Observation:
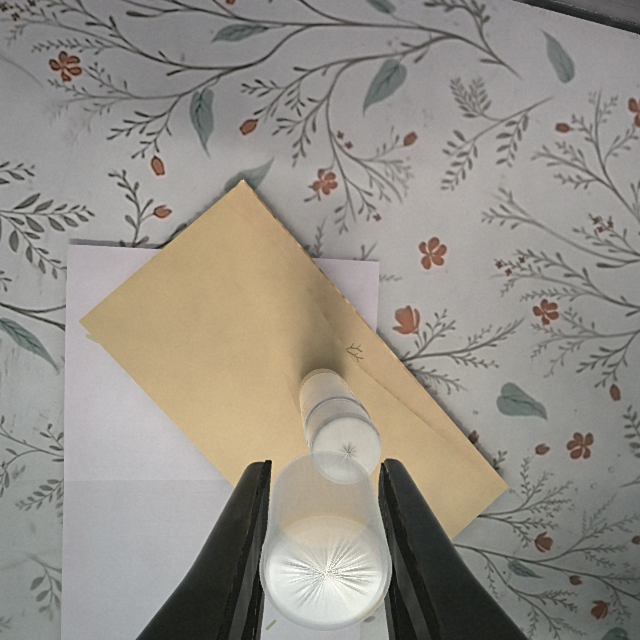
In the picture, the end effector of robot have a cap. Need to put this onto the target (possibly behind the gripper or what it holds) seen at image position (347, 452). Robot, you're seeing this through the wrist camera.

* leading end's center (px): [323, 500]
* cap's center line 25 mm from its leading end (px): [325, 573]
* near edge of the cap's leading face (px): [307, 452]
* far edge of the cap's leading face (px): [338, 547]
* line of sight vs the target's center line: 21.2°
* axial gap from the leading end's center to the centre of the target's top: 29.8 mm
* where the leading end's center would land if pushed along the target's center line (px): [314, 457]
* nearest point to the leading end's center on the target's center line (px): [365, 494]
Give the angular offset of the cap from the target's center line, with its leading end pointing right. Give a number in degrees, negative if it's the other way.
5.3
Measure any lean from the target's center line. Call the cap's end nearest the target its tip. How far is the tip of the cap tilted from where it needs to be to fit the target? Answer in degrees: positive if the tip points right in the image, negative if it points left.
+5.3°
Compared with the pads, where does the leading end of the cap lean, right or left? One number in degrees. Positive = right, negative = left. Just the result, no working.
-0.1
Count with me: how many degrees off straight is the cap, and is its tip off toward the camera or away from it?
4.0 degrees, toward the camera.
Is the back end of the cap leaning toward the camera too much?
No
